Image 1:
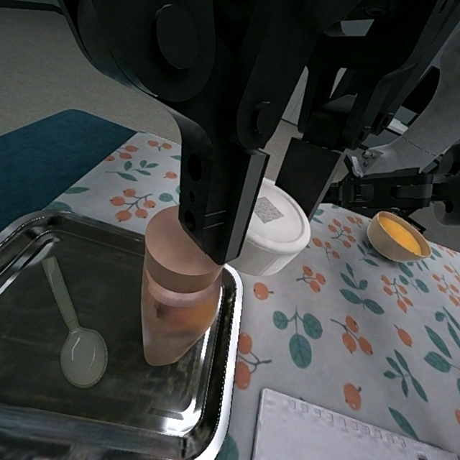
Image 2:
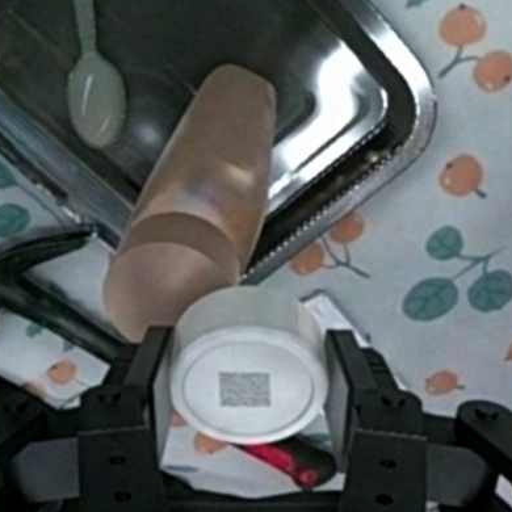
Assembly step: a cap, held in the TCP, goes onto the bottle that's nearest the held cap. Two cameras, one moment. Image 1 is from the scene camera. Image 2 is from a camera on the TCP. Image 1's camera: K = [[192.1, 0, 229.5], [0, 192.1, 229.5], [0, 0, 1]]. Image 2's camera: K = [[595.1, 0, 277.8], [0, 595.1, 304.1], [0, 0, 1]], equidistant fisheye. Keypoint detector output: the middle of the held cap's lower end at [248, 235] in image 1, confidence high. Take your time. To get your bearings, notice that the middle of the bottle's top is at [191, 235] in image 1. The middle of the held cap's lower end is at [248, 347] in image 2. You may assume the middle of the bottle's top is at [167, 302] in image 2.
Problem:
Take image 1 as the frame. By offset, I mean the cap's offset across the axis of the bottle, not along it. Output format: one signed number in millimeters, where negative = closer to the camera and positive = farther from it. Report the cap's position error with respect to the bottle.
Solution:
11
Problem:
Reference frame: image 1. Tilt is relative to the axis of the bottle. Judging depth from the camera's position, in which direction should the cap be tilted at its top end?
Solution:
Toward the camera's position
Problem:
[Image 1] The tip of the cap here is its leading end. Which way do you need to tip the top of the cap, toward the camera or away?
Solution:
toward
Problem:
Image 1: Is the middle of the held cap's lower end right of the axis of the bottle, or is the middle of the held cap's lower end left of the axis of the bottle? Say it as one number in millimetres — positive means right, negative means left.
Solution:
22
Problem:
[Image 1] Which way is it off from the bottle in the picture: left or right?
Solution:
Right
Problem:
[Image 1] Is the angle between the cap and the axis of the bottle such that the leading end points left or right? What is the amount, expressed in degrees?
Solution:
2.7 degrees left
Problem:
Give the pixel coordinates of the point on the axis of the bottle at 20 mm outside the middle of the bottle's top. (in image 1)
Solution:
[201, 201]
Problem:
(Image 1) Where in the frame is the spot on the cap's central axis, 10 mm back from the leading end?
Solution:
[258, 220]
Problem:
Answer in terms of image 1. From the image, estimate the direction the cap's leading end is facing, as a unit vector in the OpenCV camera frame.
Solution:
[-0.37, 0.62, 0.70]
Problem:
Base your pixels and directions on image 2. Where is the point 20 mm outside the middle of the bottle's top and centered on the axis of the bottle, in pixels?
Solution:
[154, 348]
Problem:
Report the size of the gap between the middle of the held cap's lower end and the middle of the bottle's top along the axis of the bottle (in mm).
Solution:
4
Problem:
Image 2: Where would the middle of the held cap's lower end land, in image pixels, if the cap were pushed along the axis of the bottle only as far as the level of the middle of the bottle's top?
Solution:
[248, 339]
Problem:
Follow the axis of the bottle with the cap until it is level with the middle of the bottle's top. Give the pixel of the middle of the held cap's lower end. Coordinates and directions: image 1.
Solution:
[245, 239]
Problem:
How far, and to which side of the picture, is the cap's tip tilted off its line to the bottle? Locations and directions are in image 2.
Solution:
3.1° to the left
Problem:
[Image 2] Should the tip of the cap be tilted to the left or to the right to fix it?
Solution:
The tip should be tilted to the right.
